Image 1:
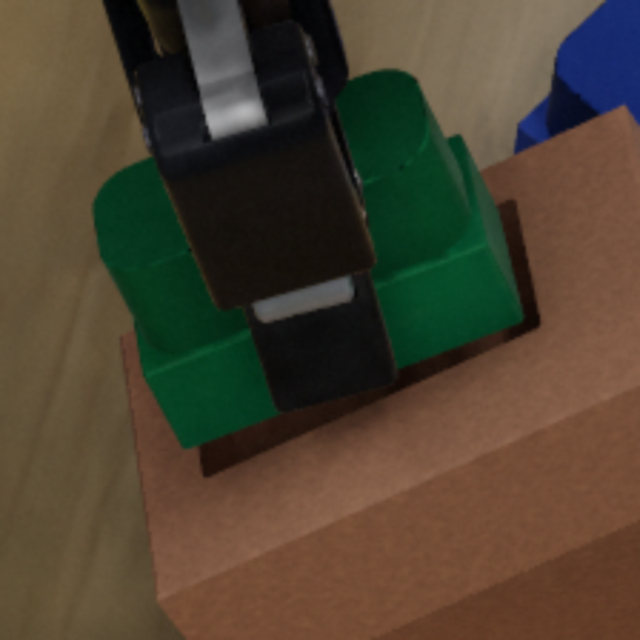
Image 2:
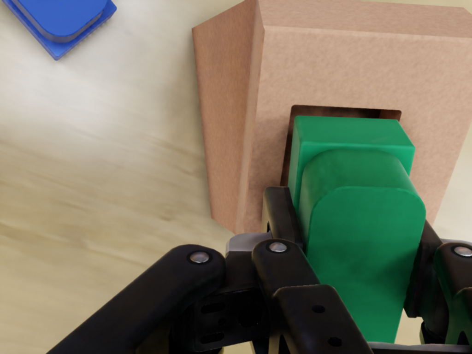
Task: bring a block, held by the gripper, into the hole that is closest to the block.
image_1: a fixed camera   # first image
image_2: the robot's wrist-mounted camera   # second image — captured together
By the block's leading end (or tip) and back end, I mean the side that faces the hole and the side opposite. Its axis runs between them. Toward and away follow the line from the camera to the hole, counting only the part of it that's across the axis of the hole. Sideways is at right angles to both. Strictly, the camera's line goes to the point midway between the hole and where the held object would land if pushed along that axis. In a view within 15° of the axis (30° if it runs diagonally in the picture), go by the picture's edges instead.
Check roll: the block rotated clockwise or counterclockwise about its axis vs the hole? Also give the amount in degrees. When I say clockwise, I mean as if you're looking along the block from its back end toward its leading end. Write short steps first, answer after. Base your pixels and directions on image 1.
Across its leading end, its midline runs from (172, 393) to (511, 264)
Matched to the hole, that would run from (172, 390) to (512, 268)
So it's rolled about 2° counterclockwise
=> 2 degrees counterclockwise
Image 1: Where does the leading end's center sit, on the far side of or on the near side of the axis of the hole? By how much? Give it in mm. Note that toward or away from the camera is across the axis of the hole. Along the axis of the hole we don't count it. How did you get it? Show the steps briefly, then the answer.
Image 1: leading end at (341, 329), hole at (359, 337)
Image 2: leading end at (333, 206), hole at (328, 194)
Let g be the gap along the axis, d the offset away from image 1's camera, and s the offset to the right in image 1
s ≈ -1.7 mm
In image 1 it looks 3.0 mm out along the axis: 0.76 g + 0.65 d = 3.0
In image 2 it looks 0.5 mm across the axis (right is positive): -1.0 d + 0.08 s = 0.5
Solving: g = 4.5 mm, d = -0.6 mm
=> 0.6 mm to the near side
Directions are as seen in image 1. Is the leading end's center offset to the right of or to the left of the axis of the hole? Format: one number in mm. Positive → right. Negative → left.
-1.7
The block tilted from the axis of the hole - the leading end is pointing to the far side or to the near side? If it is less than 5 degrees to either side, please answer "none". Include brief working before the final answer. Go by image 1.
Leading end at (341, 329)
10 mm back along its center line: (320, 288)
If it were straight, that would be at (315, 293)
The difference has a component of 0.5 px to the far side
At about 3.75 px/mm, that's 0.5 / 3.75 = 0.1 mm
Its back end leans asin(0.1 / 10) = 1° that way, so its leading end points to the near side
=> none
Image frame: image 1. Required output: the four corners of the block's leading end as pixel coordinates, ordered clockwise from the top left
(162, 336), (498, 208), (525, 321), (183, 452)
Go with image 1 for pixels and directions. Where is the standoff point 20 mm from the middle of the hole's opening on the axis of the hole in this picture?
(307, 265)
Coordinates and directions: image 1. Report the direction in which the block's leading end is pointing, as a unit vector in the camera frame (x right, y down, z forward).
[0.35, 0.69, 0.63]
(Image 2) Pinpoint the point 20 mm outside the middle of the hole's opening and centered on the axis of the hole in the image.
(339, 235)
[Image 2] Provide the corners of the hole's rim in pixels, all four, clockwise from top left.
(291, 104), (402, 110), (358, 267), (268, 263)
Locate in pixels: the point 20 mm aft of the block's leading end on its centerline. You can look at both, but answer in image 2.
(343, 243)
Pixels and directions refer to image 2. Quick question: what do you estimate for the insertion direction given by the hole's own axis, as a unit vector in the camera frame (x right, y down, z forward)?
[-0.03, -0.58, 0.82]
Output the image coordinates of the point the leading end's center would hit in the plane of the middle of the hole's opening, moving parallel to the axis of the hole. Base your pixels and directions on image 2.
(331, 198)
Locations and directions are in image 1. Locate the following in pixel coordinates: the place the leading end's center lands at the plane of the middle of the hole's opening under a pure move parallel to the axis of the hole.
(353, 345)
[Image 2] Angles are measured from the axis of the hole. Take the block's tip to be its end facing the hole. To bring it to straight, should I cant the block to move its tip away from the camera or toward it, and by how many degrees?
Tip toward the camera, 7°
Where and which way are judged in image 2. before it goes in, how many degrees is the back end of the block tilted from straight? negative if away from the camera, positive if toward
+7°
